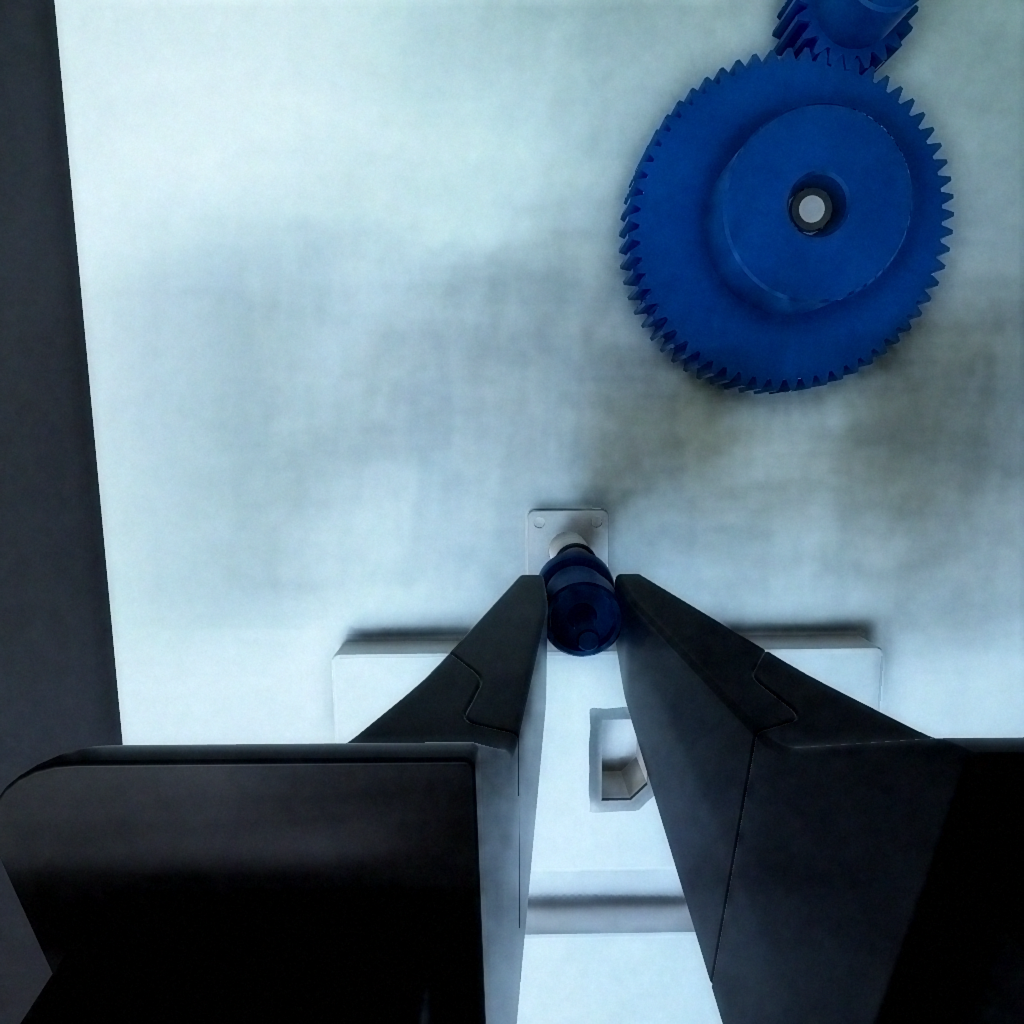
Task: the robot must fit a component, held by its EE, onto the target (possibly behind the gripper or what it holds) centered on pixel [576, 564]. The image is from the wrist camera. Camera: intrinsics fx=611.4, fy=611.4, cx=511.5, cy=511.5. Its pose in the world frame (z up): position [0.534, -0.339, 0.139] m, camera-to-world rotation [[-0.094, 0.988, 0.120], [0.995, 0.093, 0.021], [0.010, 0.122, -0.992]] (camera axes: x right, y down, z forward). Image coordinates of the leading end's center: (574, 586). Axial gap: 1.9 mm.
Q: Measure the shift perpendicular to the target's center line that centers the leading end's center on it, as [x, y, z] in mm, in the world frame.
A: [-3.9, 0.1, 0.0]
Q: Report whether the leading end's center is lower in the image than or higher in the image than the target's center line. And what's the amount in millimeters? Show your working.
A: Leading end at (574, 586), target at (576, 564)
Gap along the axis ≈ 1.9 mm
Pushed straight on, it lands at (573, 584)
Its miss has a component of 19.5 px toward the bottom of the picture
Scale that way ≈ 5.08 px/mm
Offset = 19.5 / 5.08 = 3.8 mm
Answer: lower, 3.8 mm
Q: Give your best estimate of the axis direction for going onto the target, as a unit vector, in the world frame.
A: [0.00, 0.00, -1.00]
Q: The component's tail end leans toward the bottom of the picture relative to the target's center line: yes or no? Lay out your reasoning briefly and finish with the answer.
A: Leading end at (574, 586)
20 mm back along its center line: (586, 634)
If it were straight, that would be at (588, 617)
The difference has a component of 16.8 px toward the bottom of the picture
At about 6.13 px/mm, that's 16.8 / 6.13 = 2.7 mm
Its tail end leans asin(2.7 / 20) = 8° that way, so its leading end points toward the top of the picture
Answer: yes
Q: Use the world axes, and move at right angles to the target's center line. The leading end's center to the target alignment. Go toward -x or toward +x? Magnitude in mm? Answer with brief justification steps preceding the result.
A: Move to the right ≈ 0.5 mm, along [-0.09, 1.00, 0.00]
Move toward the bottom of the picture ≈ -3.8 mm, along [1.00, 0.09, 0.00]
x: 0.5 × -0.09 + -3.8 × 1.0 = -3.8 mm
Answer: -x, 3.8 mm
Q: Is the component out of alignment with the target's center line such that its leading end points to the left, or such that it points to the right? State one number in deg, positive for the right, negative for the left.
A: 1
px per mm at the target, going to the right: 5.2
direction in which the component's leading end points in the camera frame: [0.00, -0.26, 0.97]
